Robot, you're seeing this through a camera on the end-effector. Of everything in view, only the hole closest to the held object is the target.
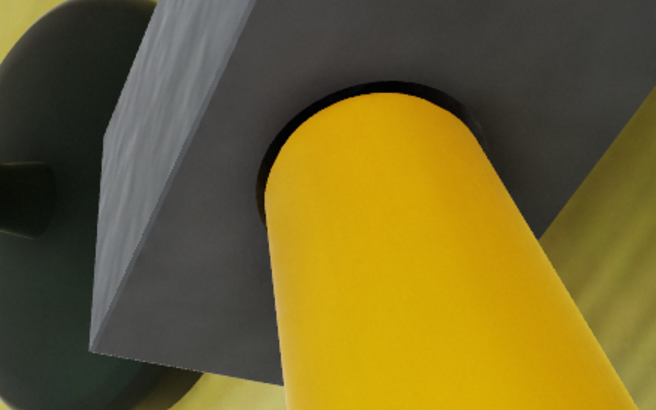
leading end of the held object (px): (371, 177)
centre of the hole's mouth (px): (374, 183)
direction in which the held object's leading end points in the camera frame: [-0.15, -0.56, 0.81]
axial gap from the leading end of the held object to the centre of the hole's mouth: 1.7 mm
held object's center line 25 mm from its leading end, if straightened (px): (431, 345)
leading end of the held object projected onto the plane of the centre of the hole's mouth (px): (367, 168)
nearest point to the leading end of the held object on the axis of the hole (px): (377, 193)

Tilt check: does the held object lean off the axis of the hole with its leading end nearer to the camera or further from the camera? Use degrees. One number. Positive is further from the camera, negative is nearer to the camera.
1

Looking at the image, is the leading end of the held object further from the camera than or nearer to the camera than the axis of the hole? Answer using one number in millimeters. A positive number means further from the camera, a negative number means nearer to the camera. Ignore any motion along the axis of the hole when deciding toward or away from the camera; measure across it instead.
-2.5
